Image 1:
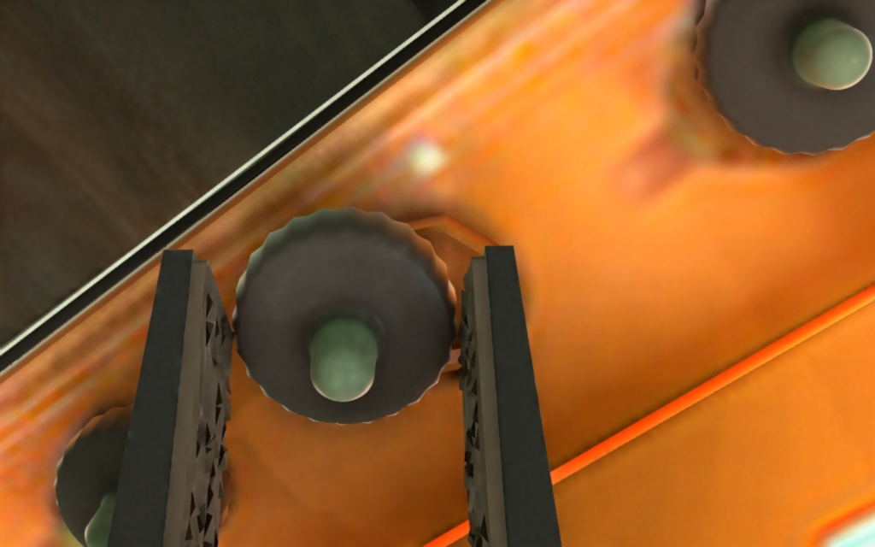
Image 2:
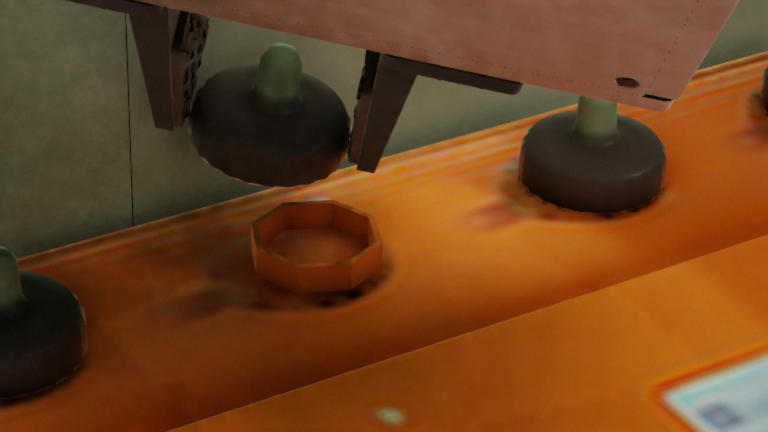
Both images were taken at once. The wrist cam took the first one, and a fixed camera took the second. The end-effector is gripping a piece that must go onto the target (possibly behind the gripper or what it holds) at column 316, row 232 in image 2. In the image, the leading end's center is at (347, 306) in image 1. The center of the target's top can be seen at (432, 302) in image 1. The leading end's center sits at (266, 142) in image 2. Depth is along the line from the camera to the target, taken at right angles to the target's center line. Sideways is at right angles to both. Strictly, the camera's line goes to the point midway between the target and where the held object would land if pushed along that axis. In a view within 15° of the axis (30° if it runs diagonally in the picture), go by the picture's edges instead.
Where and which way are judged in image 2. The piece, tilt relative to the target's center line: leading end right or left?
left
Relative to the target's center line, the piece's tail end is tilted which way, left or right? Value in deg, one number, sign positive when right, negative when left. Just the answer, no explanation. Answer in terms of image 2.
8
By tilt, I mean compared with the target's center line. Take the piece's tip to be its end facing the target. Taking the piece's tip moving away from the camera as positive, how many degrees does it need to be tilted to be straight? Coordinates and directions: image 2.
-6°
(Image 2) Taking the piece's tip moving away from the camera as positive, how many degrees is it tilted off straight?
6°
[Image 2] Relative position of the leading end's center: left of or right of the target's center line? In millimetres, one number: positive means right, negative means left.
-11
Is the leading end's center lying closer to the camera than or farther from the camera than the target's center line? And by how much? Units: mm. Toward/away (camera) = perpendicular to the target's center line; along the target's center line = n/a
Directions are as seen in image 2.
7 mm farther
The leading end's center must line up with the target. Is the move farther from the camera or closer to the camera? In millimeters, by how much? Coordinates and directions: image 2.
7 mm closer
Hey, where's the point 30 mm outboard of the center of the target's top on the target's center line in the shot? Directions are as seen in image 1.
(411, 371)
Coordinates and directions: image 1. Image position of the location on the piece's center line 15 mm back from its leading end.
(344, 350)
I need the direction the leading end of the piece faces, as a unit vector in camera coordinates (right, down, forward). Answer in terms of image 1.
[-0.06, -0.41, 0.91]
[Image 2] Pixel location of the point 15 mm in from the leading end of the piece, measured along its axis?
(277, 86)
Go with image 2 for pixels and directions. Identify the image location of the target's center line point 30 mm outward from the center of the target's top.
(318, 115)
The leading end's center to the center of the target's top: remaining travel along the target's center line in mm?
19 mm
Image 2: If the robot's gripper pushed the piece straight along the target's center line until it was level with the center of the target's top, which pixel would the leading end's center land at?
(266, 215)
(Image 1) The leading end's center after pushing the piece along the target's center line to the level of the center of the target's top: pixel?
(367, 269)
